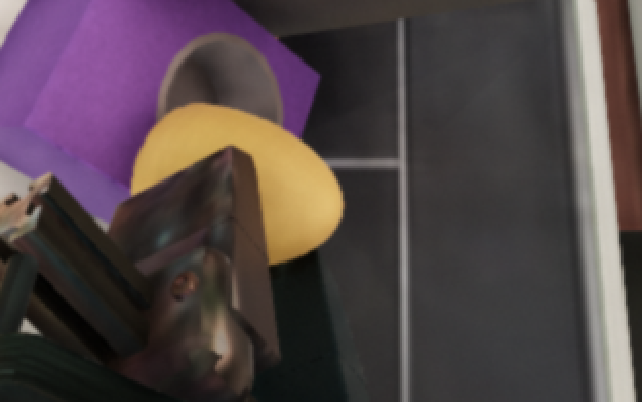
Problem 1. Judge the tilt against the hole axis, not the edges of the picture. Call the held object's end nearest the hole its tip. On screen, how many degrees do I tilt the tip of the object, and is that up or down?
6°, down
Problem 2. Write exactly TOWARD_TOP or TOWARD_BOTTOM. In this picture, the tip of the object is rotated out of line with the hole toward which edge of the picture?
TOWARD_TOP
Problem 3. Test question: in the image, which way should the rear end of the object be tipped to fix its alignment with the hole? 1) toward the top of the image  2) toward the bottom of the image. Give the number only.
1
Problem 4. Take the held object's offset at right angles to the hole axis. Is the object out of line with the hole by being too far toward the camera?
Yes
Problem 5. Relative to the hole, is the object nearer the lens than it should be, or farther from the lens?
Nearer
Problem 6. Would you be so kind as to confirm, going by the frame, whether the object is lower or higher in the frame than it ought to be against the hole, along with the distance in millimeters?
Lower, 14 mm
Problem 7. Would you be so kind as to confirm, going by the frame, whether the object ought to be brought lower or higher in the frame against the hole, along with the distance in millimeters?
Higher, 14 mm
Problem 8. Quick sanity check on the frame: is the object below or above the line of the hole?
Below
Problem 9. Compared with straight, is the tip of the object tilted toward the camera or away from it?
The tip is tilted 2° away from the camera.
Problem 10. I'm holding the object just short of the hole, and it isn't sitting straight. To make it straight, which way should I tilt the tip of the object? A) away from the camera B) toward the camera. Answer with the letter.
B
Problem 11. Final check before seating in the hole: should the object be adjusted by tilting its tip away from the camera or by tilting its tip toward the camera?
It should be adjusted by tilting its tip 2° toward the camera.
